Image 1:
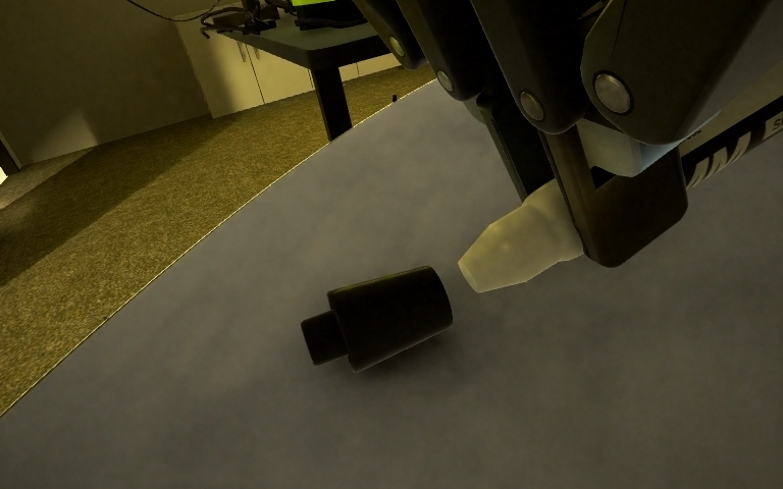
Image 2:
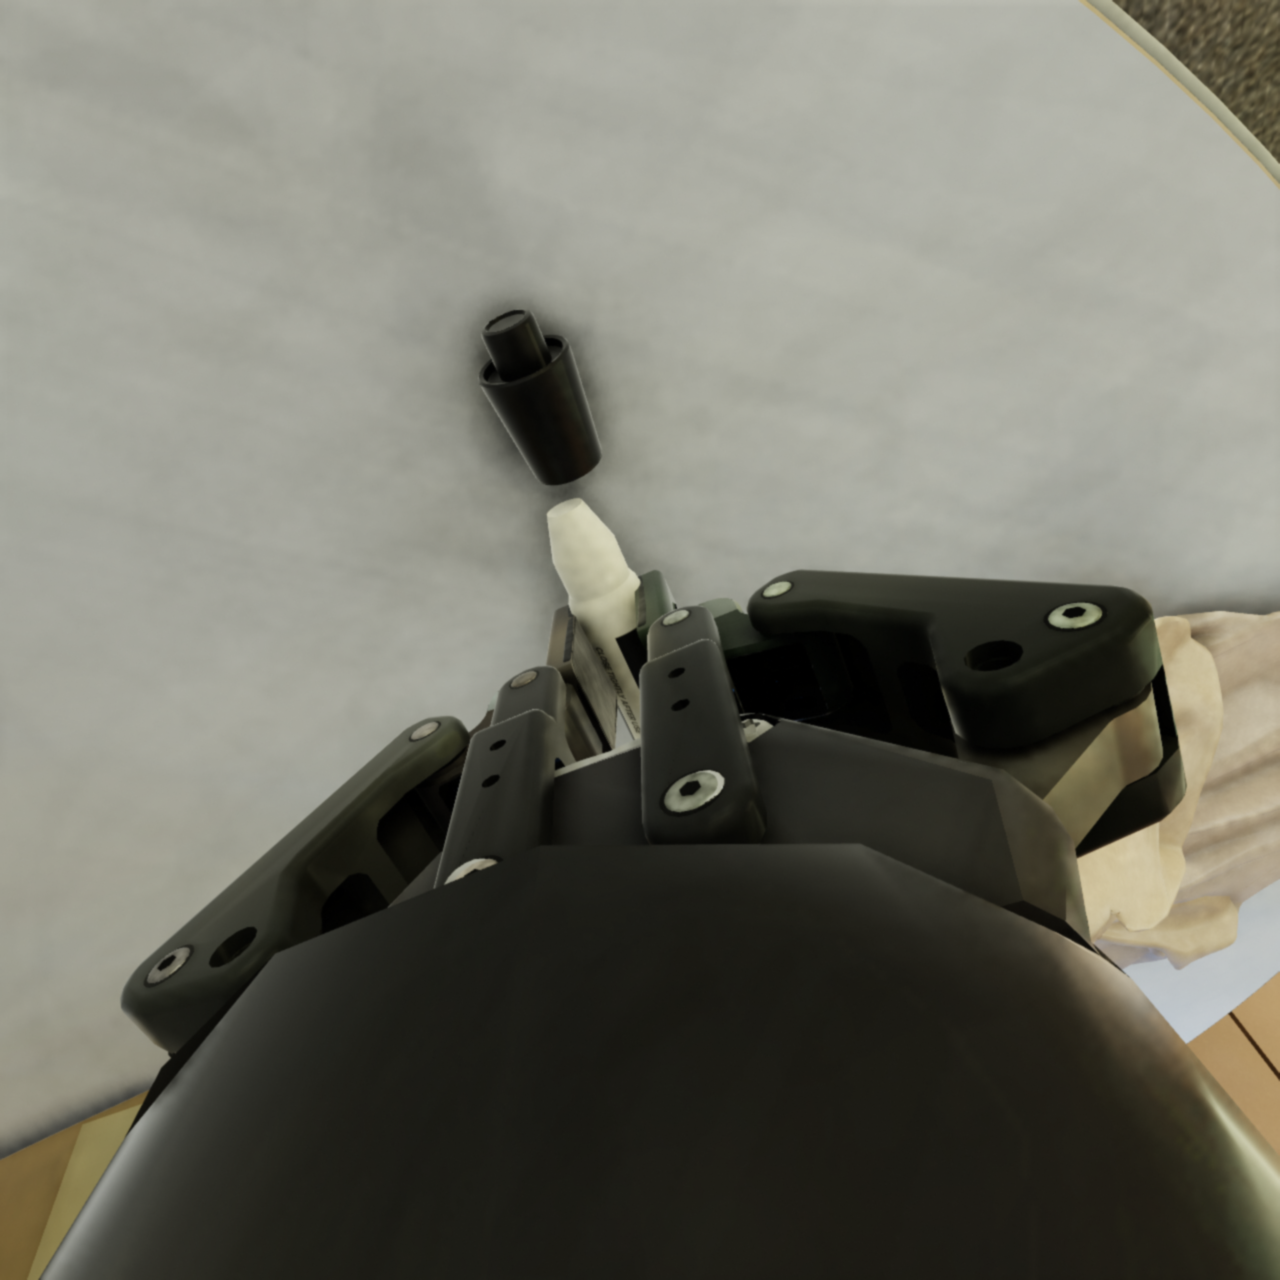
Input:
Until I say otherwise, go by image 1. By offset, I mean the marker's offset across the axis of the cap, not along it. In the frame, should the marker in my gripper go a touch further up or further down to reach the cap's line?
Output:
down

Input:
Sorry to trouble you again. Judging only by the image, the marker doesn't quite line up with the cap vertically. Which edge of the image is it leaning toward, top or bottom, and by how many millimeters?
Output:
Top, 1.6 mm

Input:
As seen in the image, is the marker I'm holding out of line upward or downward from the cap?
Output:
upward

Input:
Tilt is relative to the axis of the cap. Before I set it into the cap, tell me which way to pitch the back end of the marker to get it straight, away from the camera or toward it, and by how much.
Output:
Away from the camera by 8°

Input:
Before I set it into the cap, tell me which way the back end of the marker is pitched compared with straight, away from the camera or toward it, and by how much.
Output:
Toward the camera by 8°

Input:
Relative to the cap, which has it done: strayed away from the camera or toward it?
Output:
toward

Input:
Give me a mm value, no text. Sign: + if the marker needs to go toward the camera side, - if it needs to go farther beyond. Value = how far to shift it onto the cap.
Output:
-6.6

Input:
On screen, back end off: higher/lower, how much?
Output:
Higher, 11°

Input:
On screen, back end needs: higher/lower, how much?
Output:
Lower, 11°

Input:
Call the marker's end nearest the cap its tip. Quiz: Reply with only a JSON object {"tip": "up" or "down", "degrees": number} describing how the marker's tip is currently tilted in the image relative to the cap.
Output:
{"tip": "down", "degrees": 11}
